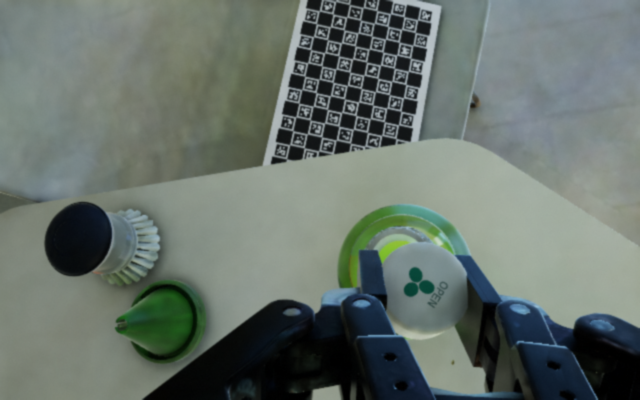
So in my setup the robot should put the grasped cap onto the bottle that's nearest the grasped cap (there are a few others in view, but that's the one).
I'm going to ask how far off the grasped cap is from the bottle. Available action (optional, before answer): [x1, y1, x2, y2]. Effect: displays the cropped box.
[290, 160, 520, 390]
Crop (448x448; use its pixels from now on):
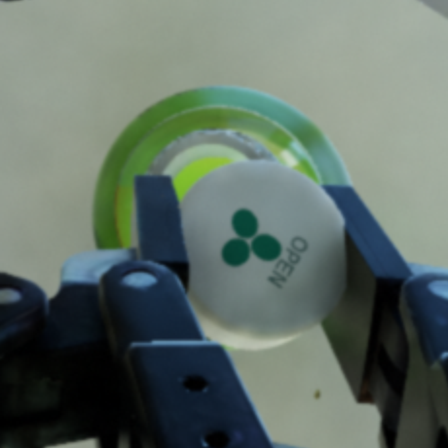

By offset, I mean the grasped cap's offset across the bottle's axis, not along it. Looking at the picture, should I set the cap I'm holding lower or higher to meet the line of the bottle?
higher

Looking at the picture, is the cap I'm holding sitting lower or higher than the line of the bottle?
lower

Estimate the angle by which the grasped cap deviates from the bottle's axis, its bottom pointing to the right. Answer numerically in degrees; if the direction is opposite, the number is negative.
-10.5

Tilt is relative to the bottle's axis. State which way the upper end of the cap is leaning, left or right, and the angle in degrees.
Right, 10.5 degrees

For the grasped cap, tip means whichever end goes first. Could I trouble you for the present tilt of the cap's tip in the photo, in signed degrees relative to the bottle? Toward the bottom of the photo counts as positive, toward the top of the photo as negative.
+9.8°
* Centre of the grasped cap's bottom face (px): x=243, y=264
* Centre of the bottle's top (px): x=211, y=196
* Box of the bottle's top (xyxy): [147, 133, 276, 261]
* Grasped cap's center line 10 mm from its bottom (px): x=253, y=253
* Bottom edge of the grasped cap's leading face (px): x=249, y=350
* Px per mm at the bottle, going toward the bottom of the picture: 5.2
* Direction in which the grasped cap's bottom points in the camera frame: [0.02, 0.37, 0.93]

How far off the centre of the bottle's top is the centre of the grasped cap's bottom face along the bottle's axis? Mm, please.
Hard to tell from nearly end-on: probably 0 to 12 mm. A look from the side would help.
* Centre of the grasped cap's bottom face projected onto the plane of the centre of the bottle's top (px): x=243, y=264
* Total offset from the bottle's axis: 14.0 mm
